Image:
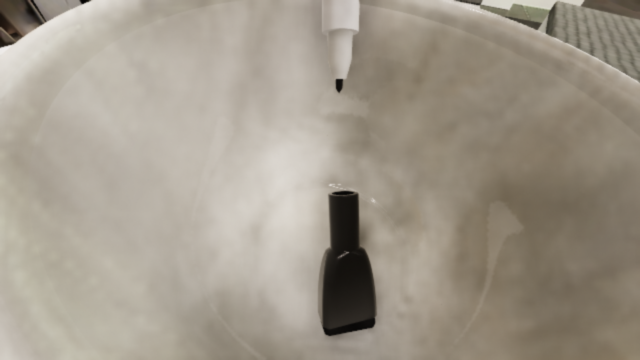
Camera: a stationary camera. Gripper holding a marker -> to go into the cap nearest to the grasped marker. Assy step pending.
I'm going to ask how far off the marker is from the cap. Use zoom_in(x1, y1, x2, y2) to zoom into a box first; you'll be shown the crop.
zoom_in(200, 0, 470, 270)
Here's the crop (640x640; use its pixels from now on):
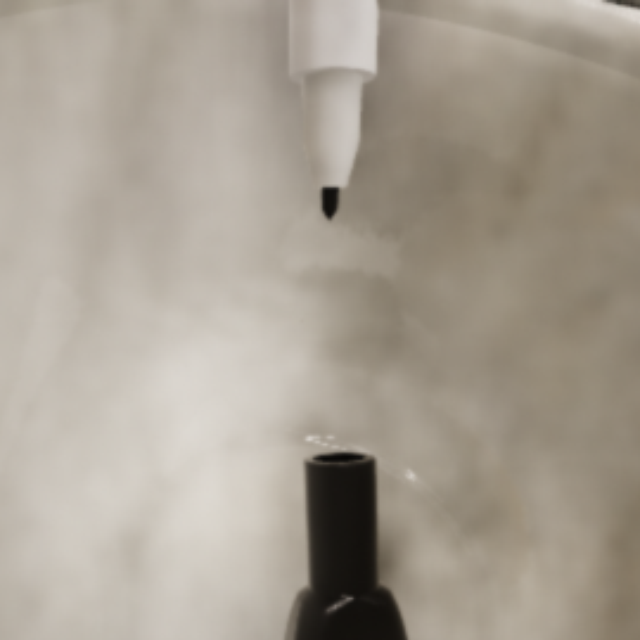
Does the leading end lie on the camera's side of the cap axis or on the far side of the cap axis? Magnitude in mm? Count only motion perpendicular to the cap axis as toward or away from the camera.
Camera's side, 5.3 mm
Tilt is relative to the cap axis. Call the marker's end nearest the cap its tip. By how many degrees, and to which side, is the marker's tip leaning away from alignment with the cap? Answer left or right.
3 degrees, left
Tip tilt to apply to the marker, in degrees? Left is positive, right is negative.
-3°
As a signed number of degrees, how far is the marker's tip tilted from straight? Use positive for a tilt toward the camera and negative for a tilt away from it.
-11°
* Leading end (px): (329, 221)
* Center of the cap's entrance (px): (339, 457)
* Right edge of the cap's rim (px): (366, 457)
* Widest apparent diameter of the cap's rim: 54 px
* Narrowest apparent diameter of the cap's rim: 9 px
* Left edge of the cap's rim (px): (312, 458)
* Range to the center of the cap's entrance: 8.6 cm
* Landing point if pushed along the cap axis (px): (337, 464)
